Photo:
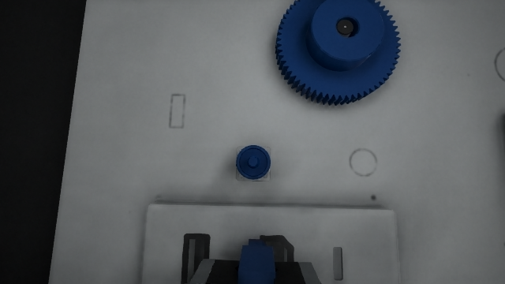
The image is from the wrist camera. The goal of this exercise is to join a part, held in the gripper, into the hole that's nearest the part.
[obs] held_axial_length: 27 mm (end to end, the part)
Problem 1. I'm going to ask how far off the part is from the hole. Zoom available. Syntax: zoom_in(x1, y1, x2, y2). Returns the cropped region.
zoom_in(210, 184, 310, 284)
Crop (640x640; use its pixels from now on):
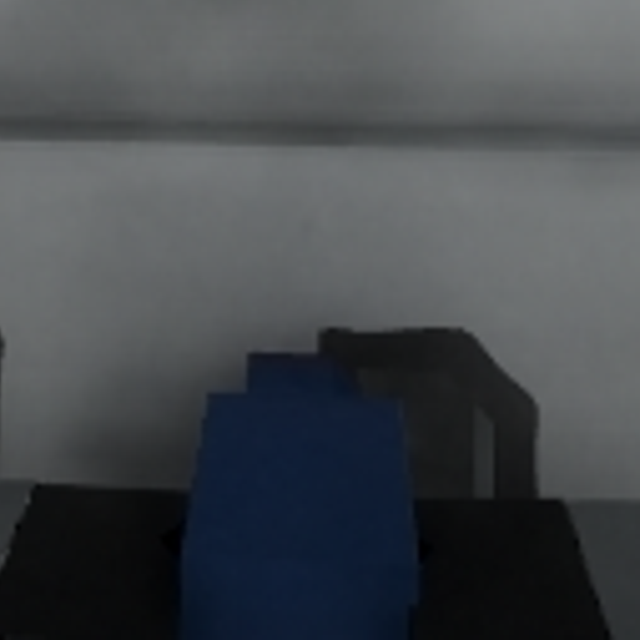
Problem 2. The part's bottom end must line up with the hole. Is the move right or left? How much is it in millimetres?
8.4 mm right
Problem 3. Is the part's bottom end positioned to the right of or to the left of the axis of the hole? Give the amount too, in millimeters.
8.4 mm left
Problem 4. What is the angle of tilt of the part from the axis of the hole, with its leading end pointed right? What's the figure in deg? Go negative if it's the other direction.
2
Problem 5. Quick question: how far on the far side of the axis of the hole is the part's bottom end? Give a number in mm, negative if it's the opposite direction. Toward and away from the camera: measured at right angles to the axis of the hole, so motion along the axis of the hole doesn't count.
-3.6
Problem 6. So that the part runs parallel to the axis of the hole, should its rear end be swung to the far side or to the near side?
near side
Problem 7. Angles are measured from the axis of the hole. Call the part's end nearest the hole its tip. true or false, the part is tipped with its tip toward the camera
true
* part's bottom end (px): (302, 473)
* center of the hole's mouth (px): (425, 508)
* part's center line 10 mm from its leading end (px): (300, 562)
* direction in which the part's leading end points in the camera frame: [0.04, 0.00, 1.00]
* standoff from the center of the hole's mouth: 1.1 mm
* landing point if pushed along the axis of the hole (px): (302, 466)
